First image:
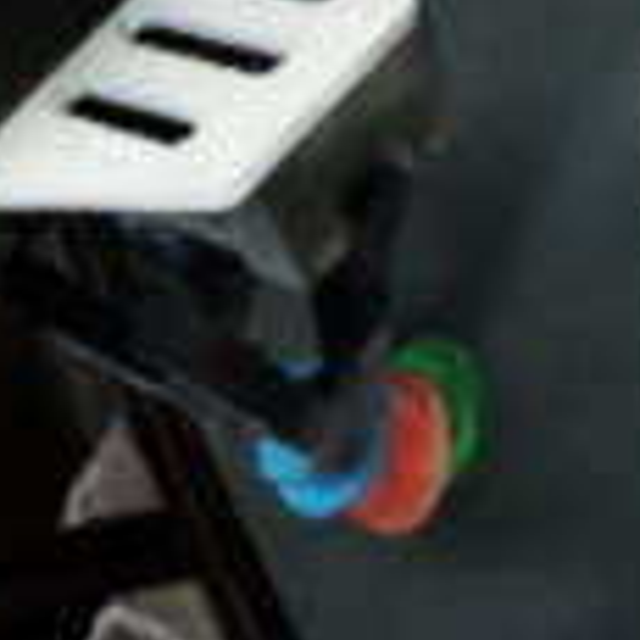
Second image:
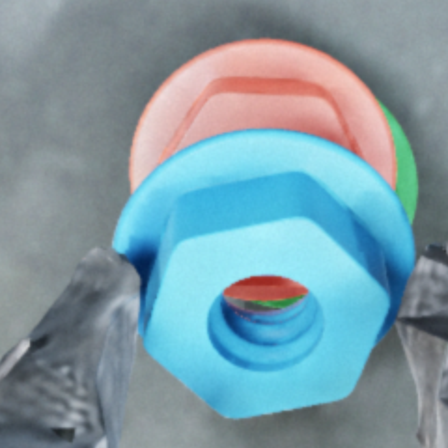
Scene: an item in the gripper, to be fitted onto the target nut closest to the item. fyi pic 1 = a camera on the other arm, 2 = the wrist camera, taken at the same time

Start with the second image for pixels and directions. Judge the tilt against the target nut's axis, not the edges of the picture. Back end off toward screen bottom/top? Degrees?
Toward screen bottom, 16°
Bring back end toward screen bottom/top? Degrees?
Toward screen top, 16°
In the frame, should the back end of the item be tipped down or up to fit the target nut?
up
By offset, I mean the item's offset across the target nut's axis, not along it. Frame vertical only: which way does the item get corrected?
Toward the top
